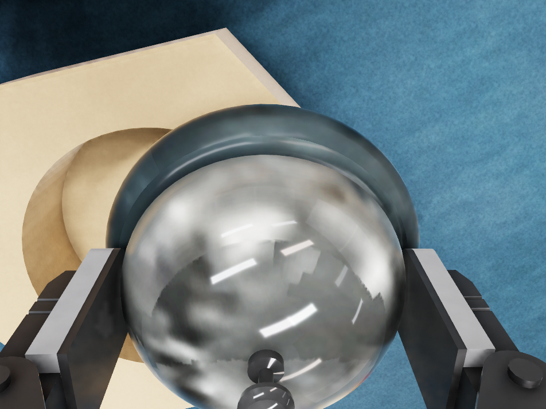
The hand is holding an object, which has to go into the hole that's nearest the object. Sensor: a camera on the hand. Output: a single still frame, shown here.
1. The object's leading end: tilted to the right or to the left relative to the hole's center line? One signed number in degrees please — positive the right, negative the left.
-1
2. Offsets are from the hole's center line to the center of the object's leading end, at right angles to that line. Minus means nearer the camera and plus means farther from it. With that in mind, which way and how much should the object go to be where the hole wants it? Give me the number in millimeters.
+19.9 mm
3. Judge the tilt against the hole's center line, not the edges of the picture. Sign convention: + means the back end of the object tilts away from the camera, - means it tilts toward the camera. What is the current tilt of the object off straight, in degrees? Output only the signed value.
+4
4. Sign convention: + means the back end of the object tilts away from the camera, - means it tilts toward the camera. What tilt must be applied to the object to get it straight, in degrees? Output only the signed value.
-4
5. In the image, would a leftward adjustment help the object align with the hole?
Yes
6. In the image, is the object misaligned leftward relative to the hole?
No
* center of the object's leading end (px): [265, 252]
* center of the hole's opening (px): [159, 256]
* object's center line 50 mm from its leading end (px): [266, 400]
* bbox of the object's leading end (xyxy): [109, 103, 416, 368]
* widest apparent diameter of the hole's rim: 270 px
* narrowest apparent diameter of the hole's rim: 234 px
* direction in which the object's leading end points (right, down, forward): [-0.06, -0.41, 0.91]
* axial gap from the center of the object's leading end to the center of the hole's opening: 22.1 mm
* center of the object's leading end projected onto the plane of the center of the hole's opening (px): [265, 219]
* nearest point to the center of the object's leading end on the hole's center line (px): [143, 295]
